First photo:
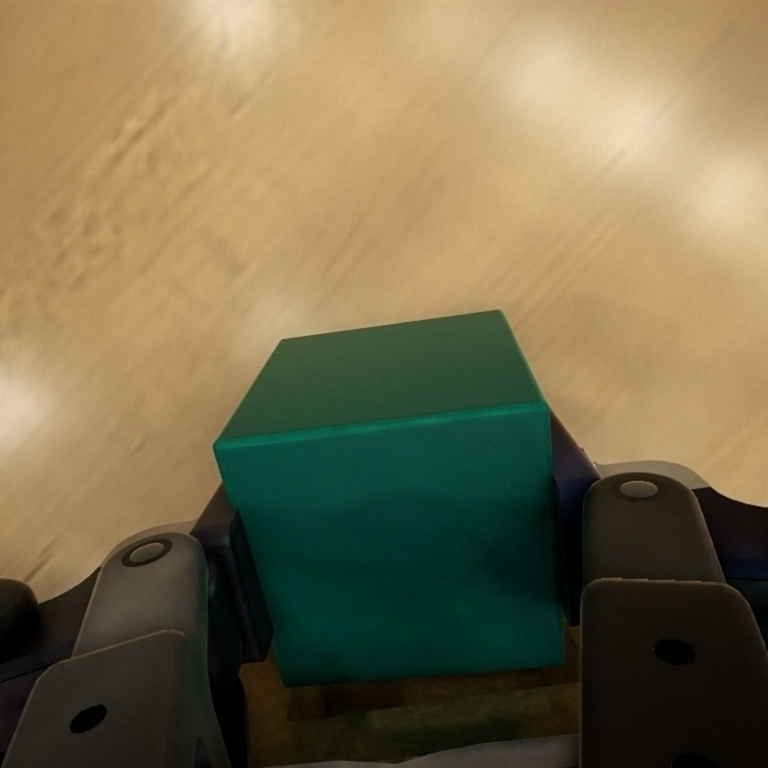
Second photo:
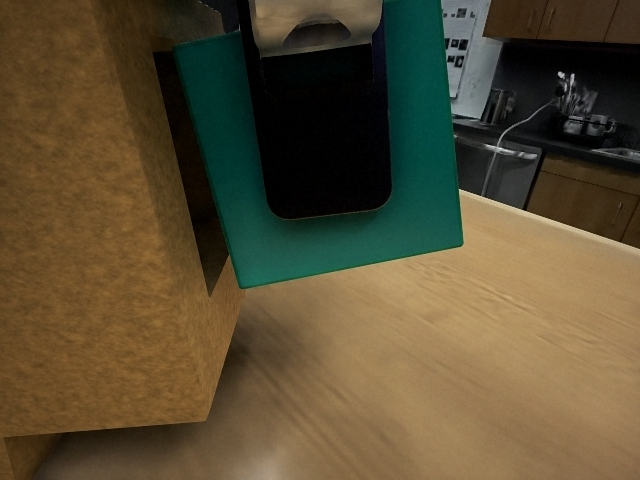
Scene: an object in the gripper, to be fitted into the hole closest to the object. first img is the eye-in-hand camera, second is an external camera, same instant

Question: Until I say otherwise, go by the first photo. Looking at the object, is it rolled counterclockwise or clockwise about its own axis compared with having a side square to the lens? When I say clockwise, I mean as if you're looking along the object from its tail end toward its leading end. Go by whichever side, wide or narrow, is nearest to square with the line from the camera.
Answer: Clockwise
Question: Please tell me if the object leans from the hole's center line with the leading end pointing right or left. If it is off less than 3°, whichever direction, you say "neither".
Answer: neither
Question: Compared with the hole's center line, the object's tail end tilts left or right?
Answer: Left
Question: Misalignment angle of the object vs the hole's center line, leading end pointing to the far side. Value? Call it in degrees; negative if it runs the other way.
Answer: +6
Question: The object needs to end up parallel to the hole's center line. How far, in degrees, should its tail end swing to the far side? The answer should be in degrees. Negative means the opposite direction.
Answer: +6
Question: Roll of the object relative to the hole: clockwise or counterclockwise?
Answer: Clockwise
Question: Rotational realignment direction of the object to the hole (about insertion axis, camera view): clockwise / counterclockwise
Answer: counterclockwise
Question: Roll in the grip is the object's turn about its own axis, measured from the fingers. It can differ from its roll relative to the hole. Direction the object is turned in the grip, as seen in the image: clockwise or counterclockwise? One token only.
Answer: clockwise
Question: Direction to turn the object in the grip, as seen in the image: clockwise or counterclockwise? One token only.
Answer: counterclockwise
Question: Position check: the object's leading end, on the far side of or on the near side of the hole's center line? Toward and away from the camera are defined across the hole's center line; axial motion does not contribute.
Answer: Far side
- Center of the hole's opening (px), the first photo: (424, 604)
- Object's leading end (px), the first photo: (420, 581)
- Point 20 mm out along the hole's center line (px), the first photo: (412, 508)
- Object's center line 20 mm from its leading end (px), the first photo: (406, 492)
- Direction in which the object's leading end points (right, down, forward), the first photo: [0.15, 0.92, 0.37]
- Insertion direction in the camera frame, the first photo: [0.13, 0.95, 0.28]
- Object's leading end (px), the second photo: (230, 163)
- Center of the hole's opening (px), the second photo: (213, 156)
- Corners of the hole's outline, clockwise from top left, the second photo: (147, 33), (216, 46), (245, 217), (209, 299)
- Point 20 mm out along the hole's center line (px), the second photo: (300, 147)
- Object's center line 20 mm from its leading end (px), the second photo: (314, 146)
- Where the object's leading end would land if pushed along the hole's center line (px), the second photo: (215, 165)
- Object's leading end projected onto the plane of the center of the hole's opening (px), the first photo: (422, 597)
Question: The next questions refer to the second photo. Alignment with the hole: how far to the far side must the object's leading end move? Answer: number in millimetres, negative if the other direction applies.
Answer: -1
